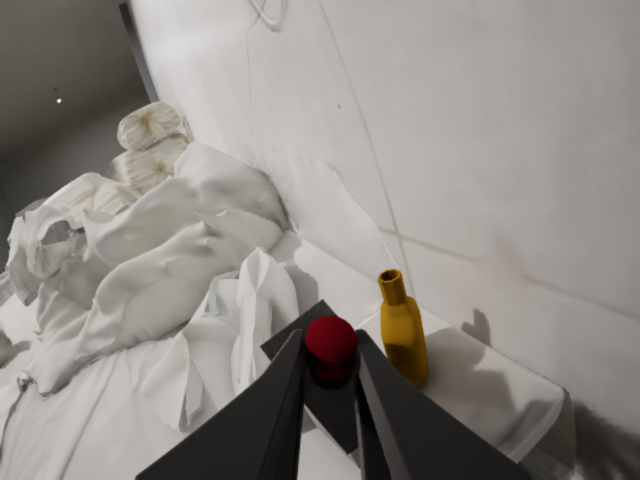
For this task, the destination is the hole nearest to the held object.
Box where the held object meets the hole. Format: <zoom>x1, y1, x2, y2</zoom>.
<zoom>280, 320, 380, 420</zoom>
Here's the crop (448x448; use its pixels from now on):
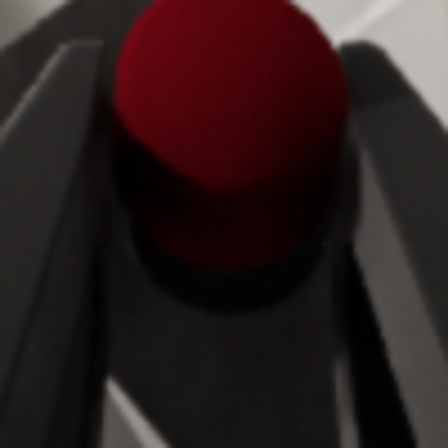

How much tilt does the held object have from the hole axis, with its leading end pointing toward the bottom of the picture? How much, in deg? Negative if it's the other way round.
3

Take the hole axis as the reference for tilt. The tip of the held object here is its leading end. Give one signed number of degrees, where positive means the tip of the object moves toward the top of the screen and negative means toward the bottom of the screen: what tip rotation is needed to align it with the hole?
3

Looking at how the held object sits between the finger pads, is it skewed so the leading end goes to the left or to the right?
Left

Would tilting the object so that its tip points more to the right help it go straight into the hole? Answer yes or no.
yes

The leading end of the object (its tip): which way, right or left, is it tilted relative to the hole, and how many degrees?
Left, 8°

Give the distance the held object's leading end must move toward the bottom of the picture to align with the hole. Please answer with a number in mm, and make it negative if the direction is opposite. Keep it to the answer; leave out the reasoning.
1.3
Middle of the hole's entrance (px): (222, 211)
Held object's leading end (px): (221, 163)
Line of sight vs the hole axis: 8°
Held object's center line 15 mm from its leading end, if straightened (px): (214, 127)
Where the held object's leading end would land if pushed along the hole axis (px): (227, 197)
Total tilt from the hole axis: 8°
